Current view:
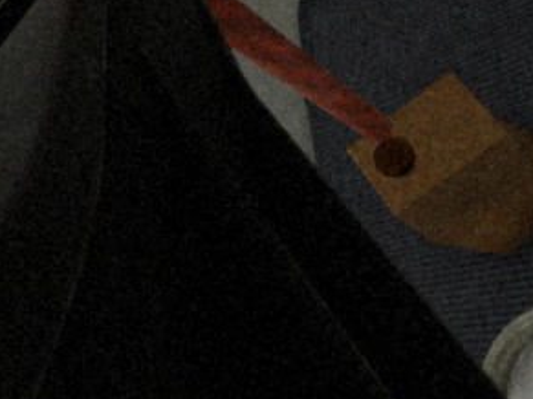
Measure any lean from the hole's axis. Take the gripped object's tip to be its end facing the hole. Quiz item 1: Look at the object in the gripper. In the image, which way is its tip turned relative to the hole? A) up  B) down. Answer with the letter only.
A
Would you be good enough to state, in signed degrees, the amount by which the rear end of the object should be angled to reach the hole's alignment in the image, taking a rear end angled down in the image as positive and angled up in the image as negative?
-6.0°
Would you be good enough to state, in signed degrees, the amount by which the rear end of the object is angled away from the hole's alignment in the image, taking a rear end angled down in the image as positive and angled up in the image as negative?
+6.0°
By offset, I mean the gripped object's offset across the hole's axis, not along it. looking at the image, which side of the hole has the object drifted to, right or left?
right
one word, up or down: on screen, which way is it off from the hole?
down
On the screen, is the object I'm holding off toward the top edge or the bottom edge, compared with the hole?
bottom
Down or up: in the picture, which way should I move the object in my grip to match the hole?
up
